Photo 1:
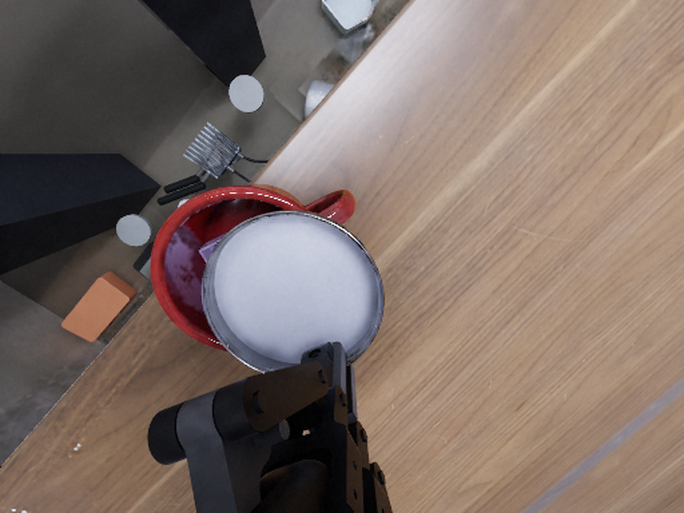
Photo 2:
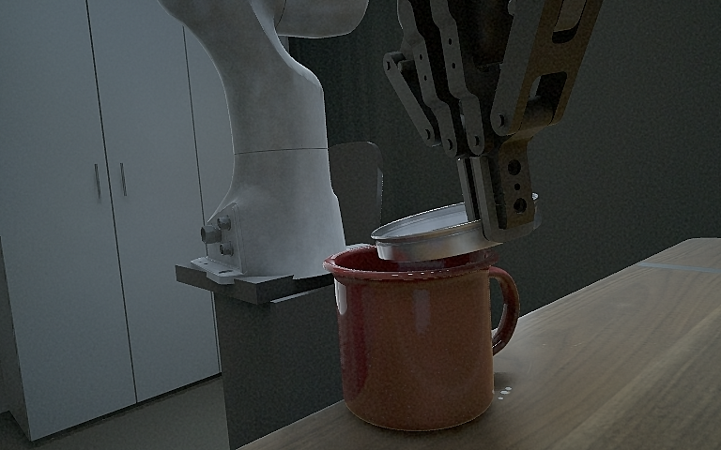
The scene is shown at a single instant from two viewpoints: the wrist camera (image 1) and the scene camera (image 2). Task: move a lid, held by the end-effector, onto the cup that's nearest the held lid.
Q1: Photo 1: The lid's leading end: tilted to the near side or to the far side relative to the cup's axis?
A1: near side
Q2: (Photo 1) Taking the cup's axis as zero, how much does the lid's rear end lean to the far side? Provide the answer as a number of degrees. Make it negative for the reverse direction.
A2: 3
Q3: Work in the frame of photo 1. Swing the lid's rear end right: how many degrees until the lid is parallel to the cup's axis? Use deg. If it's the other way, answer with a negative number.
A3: 10
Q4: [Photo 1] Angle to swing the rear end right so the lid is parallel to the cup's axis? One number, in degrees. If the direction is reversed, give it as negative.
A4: 10
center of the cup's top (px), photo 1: [246, 276]
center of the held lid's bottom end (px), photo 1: [296, 291]
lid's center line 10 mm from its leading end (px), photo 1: [293, 300]
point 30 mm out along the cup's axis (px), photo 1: [236, 301]
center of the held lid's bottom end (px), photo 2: [457, 238]
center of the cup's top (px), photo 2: [409, 254]
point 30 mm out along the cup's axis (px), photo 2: [405, 198]
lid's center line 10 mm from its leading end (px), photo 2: [453, 220]
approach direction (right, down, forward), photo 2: [0.07, 0.99, 0.11]
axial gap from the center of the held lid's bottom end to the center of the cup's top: 8.0 mm
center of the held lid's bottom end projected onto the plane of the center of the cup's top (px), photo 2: [458, 253]
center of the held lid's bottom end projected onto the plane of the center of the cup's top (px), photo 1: [296, 285]
